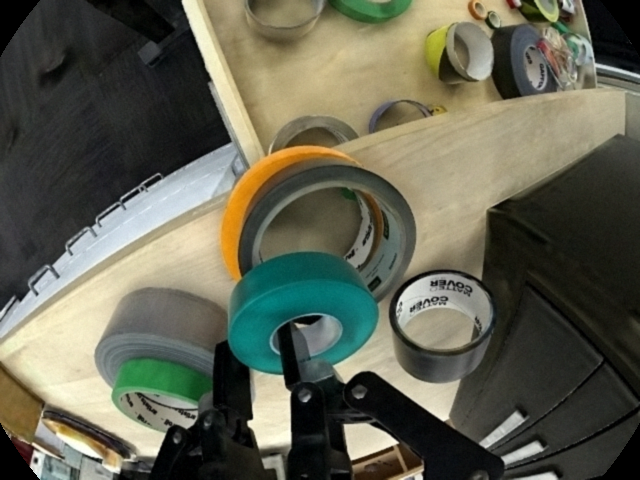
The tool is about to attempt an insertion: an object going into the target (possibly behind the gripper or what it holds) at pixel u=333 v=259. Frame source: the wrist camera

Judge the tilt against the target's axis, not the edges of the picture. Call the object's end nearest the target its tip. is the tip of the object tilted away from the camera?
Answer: no

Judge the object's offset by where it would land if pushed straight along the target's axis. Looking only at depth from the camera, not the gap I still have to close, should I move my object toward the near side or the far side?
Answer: Toward the near side.

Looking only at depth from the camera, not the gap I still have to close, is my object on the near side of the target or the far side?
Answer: It's on the far side.

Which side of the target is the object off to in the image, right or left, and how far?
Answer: Left, 24.7 mm

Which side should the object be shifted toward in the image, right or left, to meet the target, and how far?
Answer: Right, 24.7 mm
